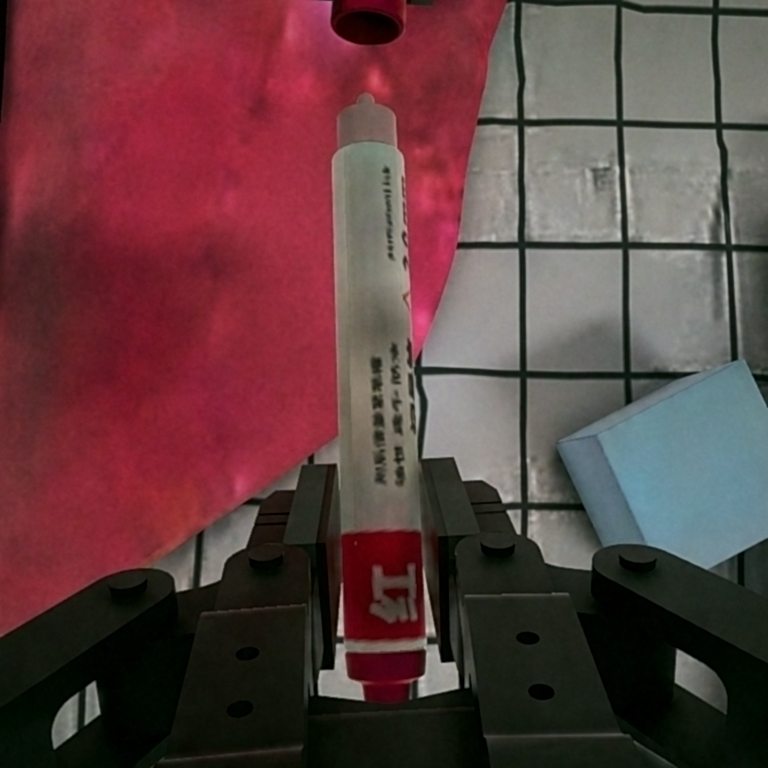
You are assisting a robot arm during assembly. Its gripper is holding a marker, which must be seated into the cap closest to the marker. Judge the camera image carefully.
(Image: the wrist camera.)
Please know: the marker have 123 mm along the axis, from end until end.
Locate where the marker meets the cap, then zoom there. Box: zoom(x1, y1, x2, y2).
zoom(170, 0, 540, 370)
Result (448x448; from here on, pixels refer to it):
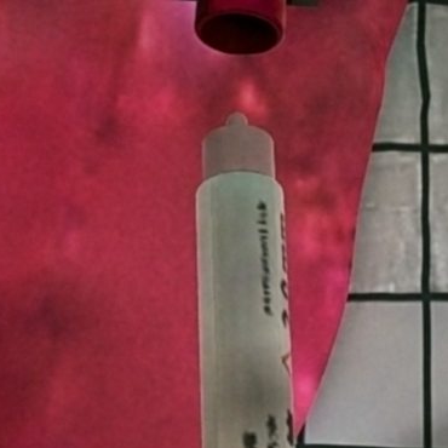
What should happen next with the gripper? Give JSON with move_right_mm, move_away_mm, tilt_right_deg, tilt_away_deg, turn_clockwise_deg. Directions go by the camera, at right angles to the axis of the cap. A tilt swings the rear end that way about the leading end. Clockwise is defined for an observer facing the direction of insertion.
{"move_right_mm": -0.3, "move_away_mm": 2.3, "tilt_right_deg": -5, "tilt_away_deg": 8, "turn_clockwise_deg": 0}
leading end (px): (236, 114)
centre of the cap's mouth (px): (239, 34)
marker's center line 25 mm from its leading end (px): (241, 244)
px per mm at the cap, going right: 5.5
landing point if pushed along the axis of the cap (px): (241, 27)
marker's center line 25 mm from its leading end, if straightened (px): (229, 251)
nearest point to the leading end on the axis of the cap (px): (234, 119)
